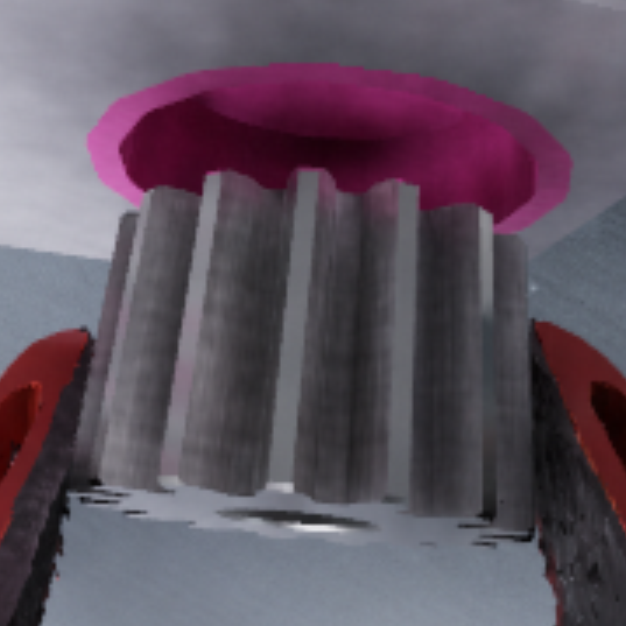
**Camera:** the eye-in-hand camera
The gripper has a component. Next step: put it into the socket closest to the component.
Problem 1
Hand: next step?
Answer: It's lined up and straight, so slide it straight in.
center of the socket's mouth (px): x=327, y=179
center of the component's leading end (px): x=322, y=248
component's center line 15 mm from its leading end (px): x=310, y=398
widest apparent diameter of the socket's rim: 417 px
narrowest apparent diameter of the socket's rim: 163 px
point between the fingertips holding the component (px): x=314, y=334
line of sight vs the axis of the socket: 68°
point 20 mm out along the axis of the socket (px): x=315, y=369
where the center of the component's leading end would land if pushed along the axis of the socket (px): x=326, y=178
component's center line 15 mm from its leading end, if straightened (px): x=313, y=399
